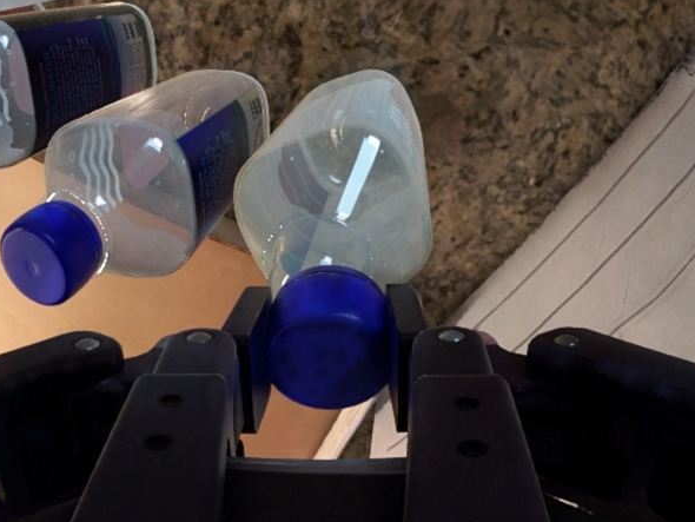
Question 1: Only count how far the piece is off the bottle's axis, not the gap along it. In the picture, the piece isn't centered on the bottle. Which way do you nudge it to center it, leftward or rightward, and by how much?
Leftward, 7 mm
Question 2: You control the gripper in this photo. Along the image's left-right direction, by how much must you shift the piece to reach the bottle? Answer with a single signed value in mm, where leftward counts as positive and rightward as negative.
+7 mm
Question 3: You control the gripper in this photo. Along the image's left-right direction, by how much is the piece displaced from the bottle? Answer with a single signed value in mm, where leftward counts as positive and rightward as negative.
-7 mm
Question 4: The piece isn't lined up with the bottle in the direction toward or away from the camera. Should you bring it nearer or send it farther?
Farther
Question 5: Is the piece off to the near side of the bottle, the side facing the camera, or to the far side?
near
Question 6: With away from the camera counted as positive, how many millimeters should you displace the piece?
2 mm
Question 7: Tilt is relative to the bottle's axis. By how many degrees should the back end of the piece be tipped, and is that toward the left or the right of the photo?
7°, toward the left.
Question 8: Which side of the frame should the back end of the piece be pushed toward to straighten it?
Left
